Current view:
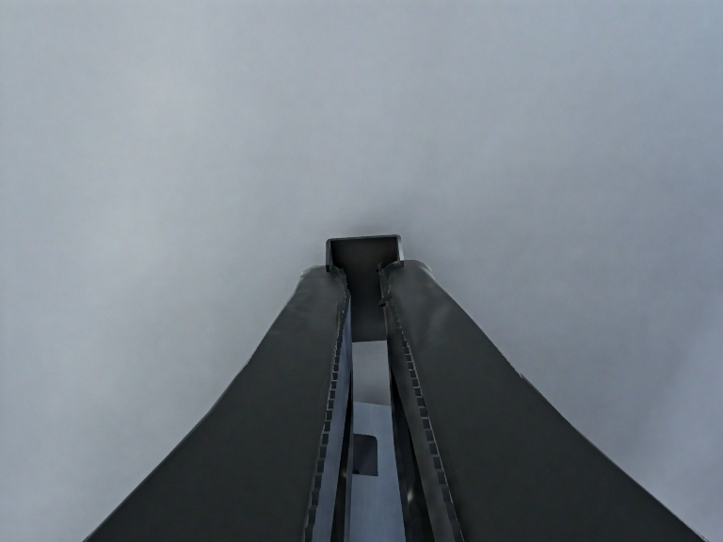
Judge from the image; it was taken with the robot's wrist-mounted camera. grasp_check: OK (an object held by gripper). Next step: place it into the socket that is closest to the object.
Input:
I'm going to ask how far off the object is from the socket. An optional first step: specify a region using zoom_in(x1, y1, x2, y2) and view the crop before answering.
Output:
zoom_in(210, 182, 570, 542)
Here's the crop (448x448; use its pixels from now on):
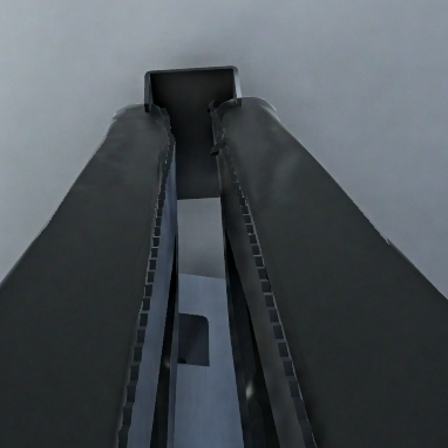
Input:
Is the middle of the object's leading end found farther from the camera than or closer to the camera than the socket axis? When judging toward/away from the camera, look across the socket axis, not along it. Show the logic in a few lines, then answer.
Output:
Leading end at (200, 211), socket at (165, 335)
Gap along the axis ≈ 14.1 mm
Pushed straight in, it lands at (175, 272)
Its miss has a component of 61.5 px farther from the camera
Scale that way ≈ 6.76 px/mm
Offset = 61.5 / 6.76 = 9.1 mm
Final answer: farther
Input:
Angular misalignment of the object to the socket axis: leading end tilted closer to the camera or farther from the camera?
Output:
farther
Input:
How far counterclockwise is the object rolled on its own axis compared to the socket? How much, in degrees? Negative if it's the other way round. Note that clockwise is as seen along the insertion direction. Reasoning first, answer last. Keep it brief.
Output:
Across its leading end, its midline runs from (162, 213) to (239, 209)
Matched to the socket, that would run from (162, 212) to (239, 210)
So it's rolled about 2° counterclockwise
Final answer: 2
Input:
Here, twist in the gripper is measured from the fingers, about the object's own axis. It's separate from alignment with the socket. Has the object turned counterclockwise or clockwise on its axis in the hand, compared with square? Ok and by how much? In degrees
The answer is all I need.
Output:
0°
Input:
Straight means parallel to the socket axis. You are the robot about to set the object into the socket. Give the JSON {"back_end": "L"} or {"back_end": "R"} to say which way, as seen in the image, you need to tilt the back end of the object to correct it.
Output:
{"back_end": "R"}
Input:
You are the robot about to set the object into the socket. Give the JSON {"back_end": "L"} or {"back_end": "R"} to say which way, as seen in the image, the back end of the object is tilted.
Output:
{"back_end": "L"}
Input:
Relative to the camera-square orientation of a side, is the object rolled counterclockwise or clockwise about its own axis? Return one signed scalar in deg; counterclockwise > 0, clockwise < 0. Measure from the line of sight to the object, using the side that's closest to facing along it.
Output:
-1
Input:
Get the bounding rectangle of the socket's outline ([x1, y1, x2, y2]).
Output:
[118, 306, 209, 366]
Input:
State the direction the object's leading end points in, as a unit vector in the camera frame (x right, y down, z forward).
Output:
[0.05, 0.71, 0.70]
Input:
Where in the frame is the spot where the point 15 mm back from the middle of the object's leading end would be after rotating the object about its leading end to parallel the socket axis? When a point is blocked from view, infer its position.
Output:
(235, 127)
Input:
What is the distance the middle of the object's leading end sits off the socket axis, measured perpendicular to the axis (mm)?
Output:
9.3
